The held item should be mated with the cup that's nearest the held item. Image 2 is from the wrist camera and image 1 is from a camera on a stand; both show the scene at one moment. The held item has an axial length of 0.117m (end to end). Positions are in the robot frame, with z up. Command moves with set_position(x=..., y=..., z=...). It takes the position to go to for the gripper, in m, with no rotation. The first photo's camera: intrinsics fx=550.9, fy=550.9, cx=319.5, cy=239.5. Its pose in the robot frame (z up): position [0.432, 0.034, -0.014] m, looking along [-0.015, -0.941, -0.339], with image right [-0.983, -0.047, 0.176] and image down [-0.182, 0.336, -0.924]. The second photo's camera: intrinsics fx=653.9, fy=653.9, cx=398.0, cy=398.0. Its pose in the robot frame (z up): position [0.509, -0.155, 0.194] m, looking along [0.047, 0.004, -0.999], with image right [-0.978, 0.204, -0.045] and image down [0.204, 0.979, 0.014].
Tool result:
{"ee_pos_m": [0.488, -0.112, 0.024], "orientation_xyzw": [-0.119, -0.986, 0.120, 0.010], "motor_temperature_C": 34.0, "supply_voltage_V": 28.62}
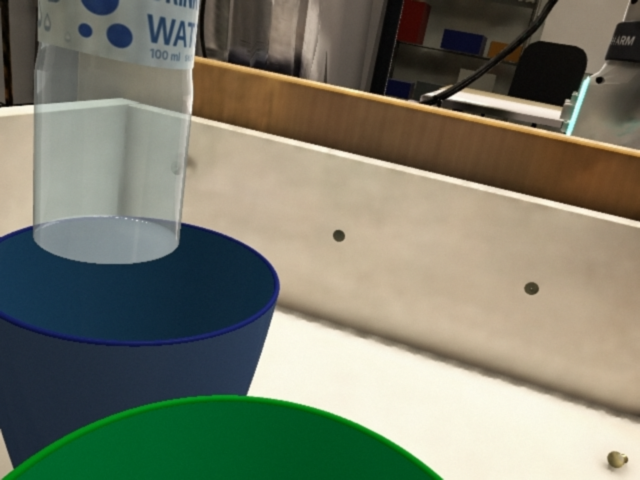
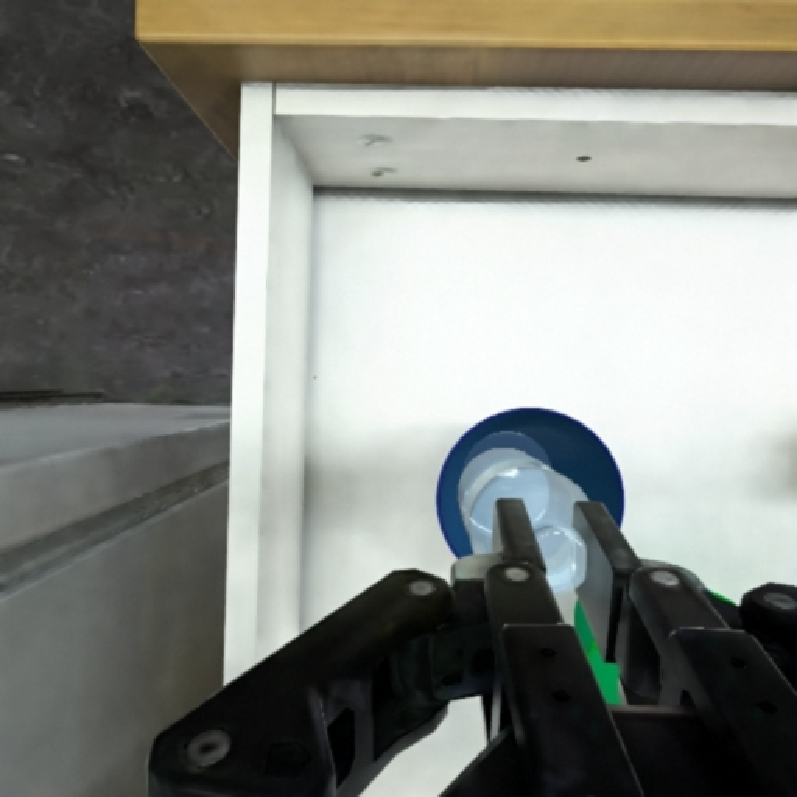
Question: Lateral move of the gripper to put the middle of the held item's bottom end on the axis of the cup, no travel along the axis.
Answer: set_position(x=0.478, y=-0.106, z=0.024)
